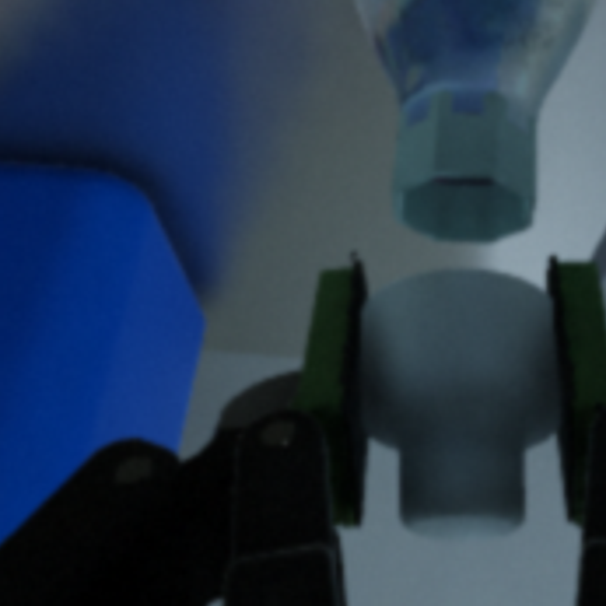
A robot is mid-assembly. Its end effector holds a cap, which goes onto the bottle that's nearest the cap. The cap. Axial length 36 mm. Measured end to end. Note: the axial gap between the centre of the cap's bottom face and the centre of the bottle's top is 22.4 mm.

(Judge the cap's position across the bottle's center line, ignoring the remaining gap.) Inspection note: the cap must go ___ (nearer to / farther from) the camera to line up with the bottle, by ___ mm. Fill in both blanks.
Farther from, 3.2 mm

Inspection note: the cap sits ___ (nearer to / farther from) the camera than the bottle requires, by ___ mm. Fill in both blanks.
Nearer to, 3.2 mm

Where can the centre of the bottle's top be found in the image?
(463, 210)

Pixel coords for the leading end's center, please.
(459, 312)

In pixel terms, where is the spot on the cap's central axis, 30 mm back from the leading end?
(461, 488)

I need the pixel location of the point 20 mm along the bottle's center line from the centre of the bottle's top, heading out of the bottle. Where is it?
(458, 307)

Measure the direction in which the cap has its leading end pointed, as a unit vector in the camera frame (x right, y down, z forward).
[0.00, -0.81, 0.59]

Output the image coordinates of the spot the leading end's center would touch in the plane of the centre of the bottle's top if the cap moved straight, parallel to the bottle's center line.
(464, 202)
